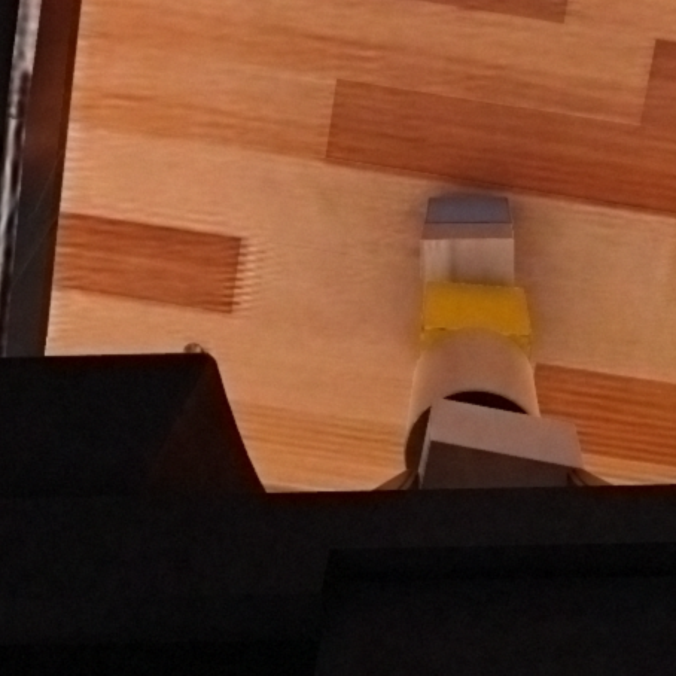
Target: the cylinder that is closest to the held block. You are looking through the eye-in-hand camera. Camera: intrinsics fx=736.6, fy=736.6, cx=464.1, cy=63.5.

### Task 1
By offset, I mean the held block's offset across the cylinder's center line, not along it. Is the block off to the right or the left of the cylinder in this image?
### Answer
The right
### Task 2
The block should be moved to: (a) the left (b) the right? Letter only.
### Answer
a
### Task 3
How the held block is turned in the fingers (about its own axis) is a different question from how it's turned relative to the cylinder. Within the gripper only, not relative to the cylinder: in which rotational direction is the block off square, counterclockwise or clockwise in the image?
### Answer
Clockwise
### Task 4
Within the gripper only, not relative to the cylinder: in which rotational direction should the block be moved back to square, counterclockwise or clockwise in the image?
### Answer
Counterclockwise
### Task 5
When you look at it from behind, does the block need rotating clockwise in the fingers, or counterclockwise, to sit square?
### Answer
counterclockwise
